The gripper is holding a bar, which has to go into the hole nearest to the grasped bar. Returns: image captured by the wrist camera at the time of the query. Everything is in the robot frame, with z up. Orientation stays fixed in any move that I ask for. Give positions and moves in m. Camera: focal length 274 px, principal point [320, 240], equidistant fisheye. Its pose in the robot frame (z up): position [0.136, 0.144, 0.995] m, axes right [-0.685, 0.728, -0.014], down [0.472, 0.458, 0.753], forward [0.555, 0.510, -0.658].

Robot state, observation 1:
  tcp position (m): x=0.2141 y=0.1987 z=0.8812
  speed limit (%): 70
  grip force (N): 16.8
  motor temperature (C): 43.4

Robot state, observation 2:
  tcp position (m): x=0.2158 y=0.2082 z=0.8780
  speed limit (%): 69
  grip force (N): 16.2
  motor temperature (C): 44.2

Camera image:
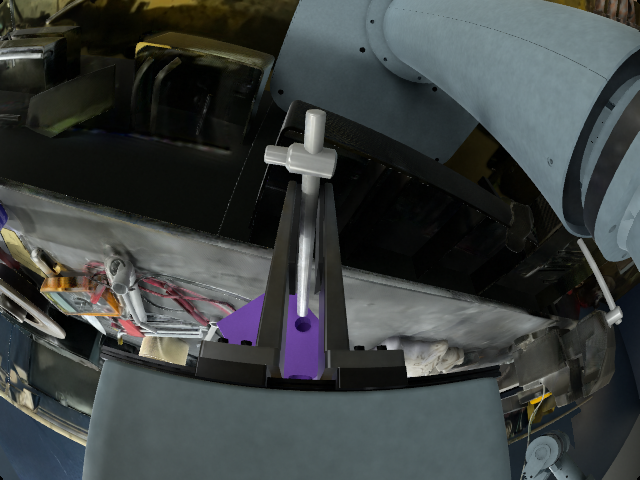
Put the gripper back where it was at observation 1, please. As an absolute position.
x=0.2141 y=0.1987 z=0.8812

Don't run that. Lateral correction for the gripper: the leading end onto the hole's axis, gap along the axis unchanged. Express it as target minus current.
x=0.0001 y=-0.0001 z=0.0051
